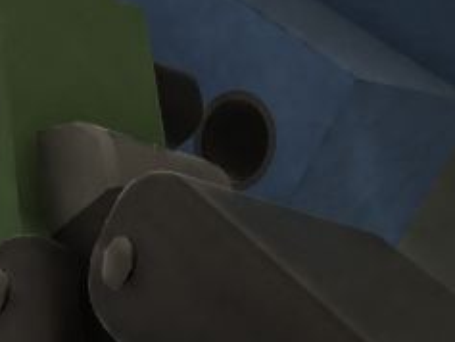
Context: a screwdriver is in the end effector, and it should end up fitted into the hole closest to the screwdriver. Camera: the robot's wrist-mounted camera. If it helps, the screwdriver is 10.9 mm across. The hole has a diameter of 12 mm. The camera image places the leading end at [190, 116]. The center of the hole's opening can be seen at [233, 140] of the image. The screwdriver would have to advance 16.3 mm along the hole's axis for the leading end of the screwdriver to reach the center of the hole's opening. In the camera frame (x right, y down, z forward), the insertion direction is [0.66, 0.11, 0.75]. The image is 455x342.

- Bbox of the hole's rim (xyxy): [200, 99, 268, 183]
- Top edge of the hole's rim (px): [239, 99]
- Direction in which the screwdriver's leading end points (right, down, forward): [0.80, 0.26, 0.55]
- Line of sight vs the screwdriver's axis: 54 degrees
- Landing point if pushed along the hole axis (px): [262, 126]

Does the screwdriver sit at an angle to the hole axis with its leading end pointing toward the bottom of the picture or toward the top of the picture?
Down

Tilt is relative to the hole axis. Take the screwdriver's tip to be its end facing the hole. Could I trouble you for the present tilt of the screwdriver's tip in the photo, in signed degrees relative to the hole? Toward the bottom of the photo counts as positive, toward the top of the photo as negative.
+8°

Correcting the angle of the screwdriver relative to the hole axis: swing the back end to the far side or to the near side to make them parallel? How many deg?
Near side, 14 degrees

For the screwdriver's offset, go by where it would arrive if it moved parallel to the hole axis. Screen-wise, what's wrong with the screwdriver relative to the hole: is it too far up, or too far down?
It's too far up on the screen.

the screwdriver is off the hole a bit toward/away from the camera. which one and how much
toward, 4.6 mm
